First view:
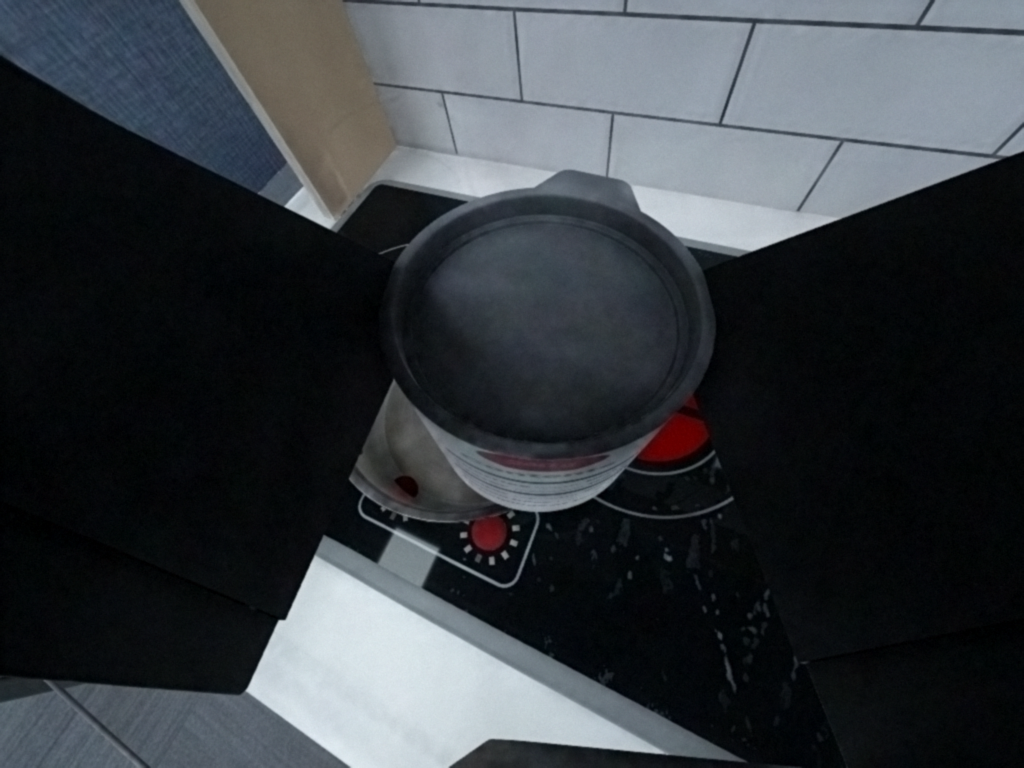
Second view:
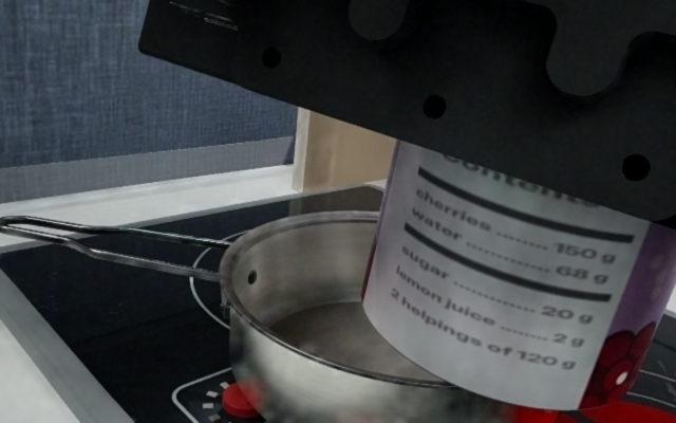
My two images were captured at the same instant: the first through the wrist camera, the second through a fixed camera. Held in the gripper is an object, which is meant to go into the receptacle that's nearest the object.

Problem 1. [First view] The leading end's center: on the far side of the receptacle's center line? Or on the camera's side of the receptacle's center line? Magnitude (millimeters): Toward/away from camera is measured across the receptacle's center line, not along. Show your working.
The first view: leading end at (536, 408), receptacle at (459, 374)
The second view: leading end at (494, 321), receptacle at (406, 277)
Let g be the gap along the axis, d the offset away from the first view's camera, and s the offset to the right in the first view
s ≈ 20.5 mm
In the first view it looks -20.5 mm out along the axis: 0.52 g + 0.84 d - 0.12 s = -20.5
In the second view it looks -6.6 mm out along the axis: 0.91 g + 0.42 d + 0.03 s = -6.6
Solving: g = 2.8 mm, d = -23.2 mm
Final answer: camera's side, 23.2 mm

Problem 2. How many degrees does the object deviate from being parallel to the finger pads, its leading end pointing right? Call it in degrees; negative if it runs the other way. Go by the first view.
0

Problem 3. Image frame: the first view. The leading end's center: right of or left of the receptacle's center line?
right

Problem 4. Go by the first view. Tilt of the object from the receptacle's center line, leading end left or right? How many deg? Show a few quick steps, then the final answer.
Leading end at (536, 408)
50 mm back along its center line: (542, 311)
If it were straight, that would be at (521, 312)
The difference has a component of 19.8 px right
At about 4.89 px/mm, that's 19.8 / 4.89 = 4.0 mm
Its rear end leans asin(4.0 / 50) = 5° that way, so its leading end points left
Final answer: left, 5°
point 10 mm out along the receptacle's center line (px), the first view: (452, 360)
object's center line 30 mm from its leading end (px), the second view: (532, 203)
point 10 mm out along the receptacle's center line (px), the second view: (411, 243)
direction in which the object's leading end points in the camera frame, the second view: [-0.19, 0.91, 0.37]
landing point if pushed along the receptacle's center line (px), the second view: (492, 332)
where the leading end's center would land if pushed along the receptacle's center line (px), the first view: (537, 411)

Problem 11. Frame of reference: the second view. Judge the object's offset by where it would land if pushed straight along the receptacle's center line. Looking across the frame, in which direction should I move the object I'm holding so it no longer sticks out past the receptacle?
To the left.

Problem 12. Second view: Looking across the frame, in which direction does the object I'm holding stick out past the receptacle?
To the right.

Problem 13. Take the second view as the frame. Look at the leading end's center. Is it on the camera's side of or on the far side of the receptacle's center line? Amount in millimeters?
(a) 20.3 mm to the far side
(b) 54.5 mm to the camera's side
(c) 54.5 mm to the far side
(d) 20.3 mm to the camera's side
d

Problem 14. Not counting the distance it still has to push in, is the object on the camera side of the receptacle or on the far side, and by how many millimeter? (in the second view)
On the camera side, 20.3 mm.
